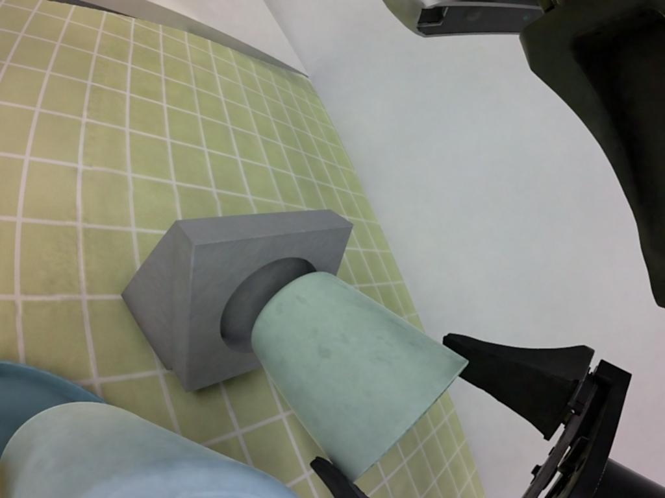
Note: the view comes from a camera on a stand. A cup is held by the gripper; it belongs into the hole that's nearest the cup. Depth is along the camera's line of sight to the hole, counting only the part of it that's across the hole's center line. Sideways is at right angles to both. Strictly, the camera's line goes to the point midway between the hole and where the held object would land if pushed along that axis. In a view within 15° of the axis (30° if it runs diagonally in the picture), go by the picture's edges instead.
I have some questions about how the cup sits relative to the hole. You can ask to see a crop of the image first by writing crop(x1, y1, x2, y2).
crop(110, 138, 470, 498)
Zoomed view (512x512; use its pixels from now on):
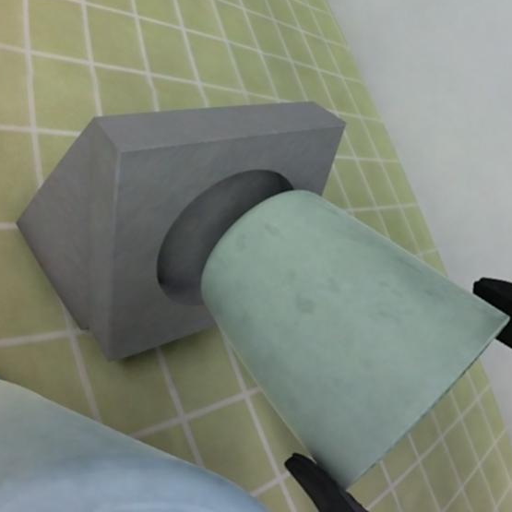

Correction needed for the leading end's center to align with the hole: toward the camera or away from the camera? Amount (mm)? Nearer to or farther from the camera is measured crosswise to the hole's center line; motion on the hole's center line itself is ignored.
Toward, 6.0 mm

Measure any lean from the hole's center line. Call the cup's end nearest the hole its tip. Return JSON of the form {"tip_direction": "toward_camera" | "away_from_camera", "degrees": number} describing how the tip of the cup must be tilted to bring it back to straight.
{"tip_direction": "away_from_camera", "degrees": 5.2}

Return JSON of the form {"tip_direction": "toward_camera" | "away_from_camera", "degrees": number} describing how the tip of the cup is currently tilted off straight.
{"tip_direction": "toward_camera", "degrees": 5.2}

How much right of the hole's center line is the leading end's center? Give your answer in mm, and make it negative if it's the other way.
+5.9

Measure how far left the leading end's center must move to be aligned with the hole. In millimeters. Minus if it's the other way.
+5.9

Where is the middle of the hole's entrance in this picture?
(231, 242)

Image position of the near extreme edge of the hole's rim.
(191, 201)

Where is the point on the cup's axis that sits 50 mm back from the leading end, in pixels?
(357, 342)

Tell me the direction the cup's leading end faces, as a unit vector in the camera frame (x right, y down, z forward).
[-0.68, -0.54, 0.50]

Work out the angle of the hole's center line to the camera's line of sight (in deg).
54.3 deg

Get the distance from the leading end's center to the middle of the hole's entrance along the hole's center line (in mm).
6.6 mm

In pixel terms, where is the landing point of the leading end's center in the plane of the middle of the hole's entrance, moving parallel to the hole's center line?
(249, 238)
